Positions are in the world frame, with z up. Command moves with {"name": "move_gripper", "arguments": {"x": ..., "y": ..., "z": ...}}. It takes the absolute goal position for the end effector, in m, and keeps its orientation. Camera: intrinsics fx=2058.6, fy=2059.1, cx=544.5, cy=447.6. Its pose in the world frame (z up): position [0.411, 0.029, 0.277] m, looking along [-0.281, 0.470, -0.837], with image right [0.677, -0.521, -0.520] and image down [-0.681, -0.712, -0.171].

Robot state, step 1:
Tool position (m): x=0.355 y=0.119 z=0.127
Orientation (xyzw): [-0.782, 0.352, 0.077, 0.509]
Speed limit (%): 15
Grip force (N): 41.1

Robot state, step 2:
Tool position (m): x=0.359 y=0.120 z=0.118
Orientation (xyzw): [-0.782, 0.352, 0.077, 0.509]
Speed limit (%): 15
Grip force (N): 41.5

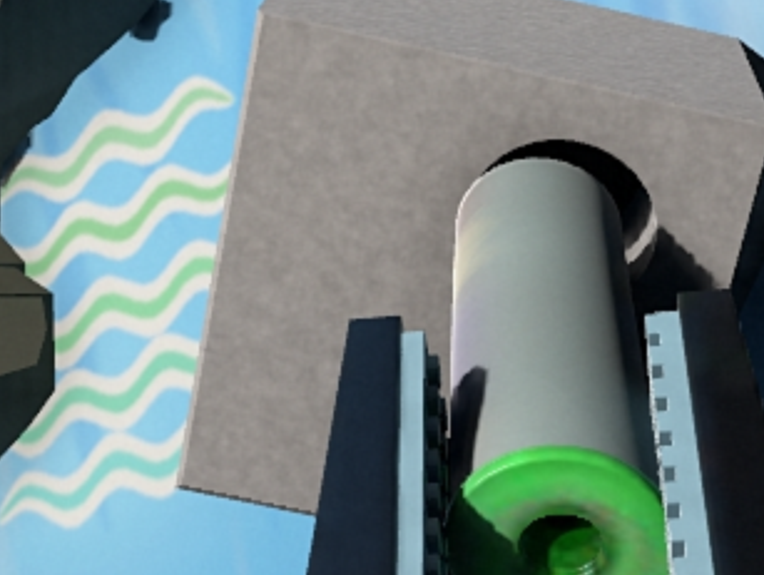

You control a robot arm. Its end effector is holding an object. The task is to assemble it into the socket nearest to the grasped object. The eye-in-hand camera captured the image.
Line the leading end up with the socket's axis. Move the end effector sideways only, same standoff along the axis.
{"name": "move_gripper", "arguments": {"x": 0.360, "y": 0.118, "z": 0.116}}

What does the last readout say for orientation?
[-0.782, 0.352, 0.077, 0.509]

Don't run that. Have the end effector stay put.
{"name": "move_gripper", "arguments": {"x": 0.359, "y": 0.120, "z": 0.118}}
